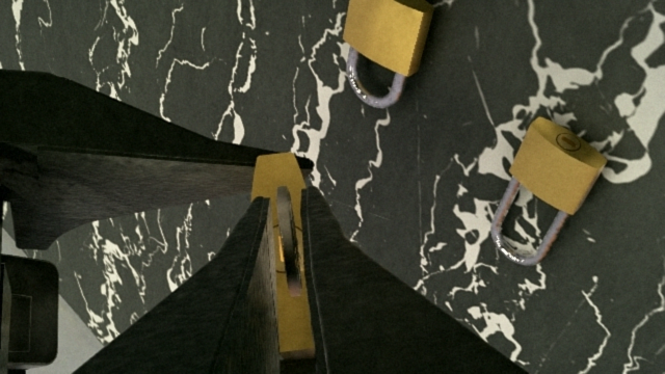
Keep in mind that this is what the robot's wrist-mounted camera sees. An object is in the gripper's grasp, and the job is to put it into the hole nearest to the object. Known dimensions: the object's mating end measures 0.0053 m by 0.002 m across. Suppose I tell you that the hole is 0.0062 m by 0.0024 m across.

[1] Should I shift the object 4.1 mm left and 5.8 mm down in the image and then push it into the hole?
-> No. That move goes the wrong way. Swing the object's tail end 6° up in the image, pivoting on its leading end. Roll it 2° clockwise, as seen from its tail end. Move the object 4.1 mm left and 5.8 mm up in the image. Then guide it straight in.

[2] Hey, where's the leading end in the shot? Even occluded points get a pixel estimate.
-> (298, 263)

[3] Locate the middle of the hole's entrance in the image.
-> (284, 248)

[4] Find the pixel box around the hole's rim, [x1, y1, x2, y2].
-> [278, 234, 291, 261]

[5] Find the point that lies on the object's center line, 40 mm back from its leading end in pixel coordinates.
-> (287, 237)

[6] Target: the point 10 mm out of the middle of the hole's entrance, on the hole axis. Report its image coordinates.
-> (281, 237)

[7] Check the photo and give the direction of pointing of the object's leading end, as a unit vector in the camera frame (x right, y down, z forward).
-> [0.01, 0.20, 0.98]

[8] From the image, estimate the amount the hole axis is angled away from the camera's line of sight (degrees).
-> 14°

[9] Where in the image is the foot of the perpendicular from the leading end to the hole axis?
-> (280, 236)

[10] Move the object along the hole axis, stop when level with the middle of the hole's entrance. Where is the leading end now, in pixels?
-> (301, 272)

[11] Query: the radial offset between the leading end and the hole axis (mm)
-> 7.1 mm
